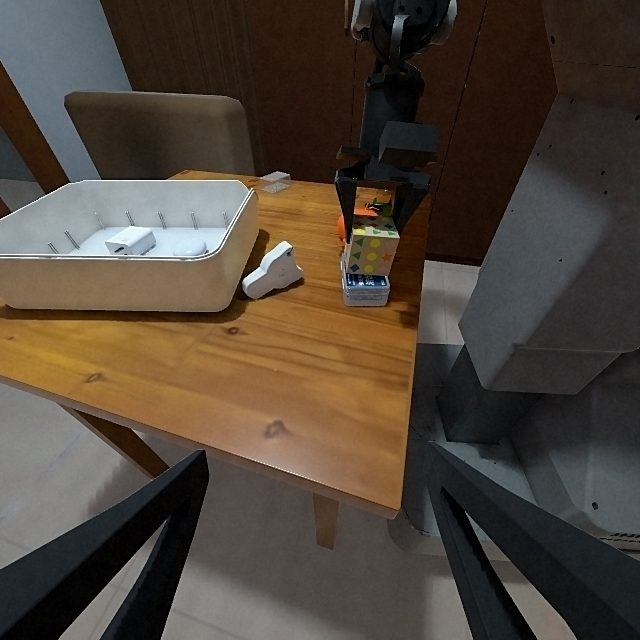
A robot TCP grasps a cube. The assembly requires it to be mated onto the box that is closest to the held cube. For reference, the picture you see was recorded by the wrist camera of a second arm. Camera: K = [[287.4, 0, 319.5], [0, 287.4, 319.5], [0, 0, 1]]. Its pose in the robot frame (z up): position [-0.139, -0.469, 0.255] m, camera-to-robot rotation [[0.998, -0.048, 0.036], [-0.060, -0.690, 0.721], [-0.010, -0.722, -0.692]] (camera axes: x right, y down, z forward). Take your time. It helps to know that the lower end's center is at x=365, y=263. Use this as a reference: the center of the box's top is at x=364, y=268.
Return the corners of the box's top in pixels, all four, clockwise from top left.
x=341, y=251, x=380, y=251, x=391, y=288, x=345, y=288
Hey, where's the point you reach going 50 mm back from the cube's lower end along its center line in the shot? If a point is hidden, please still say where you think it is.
x=373, y=228
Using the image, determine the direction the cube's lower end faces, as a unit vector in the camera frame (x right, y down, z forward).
[-0.08, 0.71, 0.70]
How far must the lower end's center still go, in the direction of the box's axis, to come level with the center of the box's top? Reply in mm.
8.4 mm
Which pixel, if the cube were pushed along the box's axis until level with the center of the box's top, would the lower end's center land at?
x=364, y=268
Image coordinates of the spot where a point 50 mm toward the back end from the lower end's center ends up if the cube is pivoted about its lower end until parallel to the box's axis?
x=369, y=228
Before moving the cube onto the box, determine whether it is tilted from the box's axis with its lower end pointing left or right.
Left
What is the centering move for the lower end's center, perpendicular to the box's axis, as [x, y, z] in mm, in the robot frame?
[-0.5, -0.5, 0.0]
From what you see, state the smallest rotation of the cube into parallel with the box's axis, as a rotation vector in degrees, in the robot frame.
[-1, -5, 0]
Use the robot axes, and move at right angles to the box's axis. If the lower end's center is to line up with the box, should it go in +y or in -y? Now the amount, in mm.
Can't tell exactly from this view: somewhere between 7.0 mm -y and 3.0 mm +y. I'd look again from closer, or from another side.
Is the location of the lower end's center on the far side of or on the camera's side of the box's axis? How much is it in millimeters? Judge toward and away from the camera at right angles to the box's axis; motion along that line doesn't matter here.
Unclear from this view: somewhere between 3.0 mm to the camera's side and 8.0 mm to the far side. A closer look or another angle would help.
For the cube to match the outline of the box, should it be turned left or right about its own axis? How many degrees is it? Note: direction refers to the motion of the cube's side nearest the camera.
0°
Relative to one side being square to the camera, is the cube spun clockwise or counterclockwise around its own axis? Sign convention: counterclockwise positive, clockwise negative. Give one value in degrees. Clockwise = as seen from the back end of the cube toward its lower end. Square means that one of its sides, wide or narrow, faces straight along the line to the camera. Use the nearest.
+13
